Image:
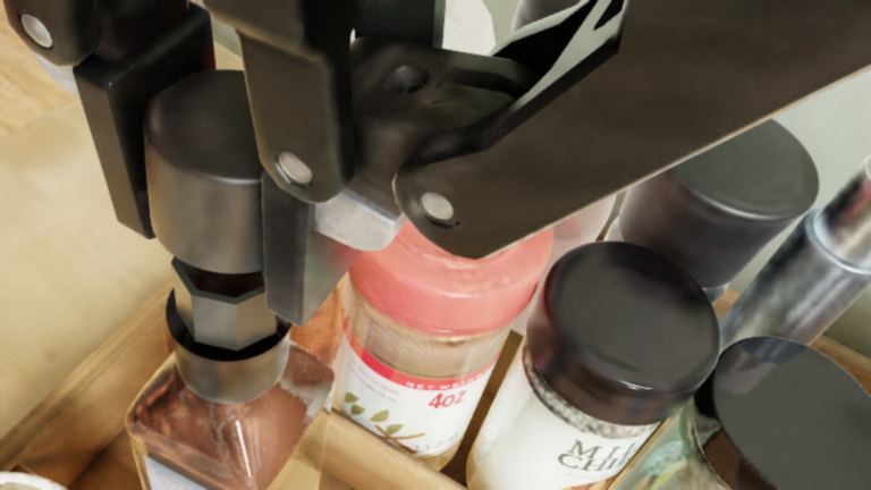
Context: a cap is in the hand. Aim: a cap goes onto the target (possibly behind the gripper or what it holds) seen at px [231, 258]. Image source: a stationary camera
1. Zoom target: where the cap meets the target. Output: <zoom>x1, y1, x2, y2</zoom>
<zoom>0, 30, 400, 430</zoom>
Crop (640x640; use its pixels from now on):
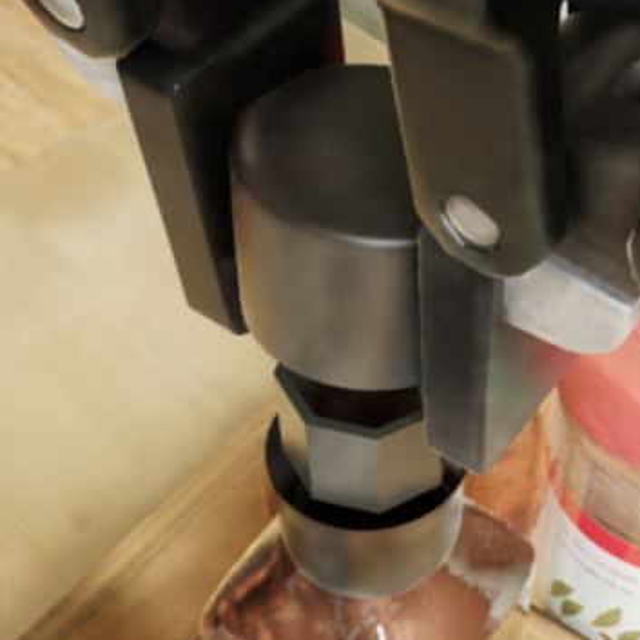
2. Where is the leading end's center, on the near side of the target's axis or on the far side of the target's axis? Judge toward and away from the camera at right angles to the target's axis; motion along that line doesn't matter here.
near side
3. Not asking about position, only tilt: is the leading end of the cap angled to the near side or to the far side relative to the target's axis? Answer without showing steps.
near side
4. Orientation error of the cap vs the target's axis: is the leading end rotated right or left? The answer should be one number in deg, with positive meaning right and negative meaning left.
-4
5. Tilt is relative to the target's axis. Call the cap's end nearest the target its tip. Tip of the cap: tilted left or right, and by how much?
Left by 4°
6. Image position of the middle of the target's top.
x=370, y=365
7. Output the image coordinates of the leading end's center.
x=372, y=297
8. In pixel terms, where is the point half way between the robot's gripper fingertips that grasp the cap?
x=392, y=331
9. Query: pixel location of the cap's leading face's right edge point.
x=497, y=299
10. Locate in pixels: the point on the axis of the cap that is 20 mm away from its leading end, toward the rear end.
x=381, y=144
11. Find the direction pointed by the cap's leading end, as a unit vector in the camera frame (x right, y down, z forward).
[-0.23, 0.68, 0.70]
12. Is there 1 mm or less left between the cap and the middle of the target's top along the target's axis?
no
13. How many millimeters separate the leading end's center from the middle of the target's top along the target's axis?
18.9 mm
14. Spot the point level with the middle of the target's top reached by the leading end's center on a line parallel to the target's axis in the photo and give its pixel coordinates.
x=376, y=404
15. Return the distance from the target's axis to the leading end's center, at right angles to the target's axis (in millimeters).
5.8 mm
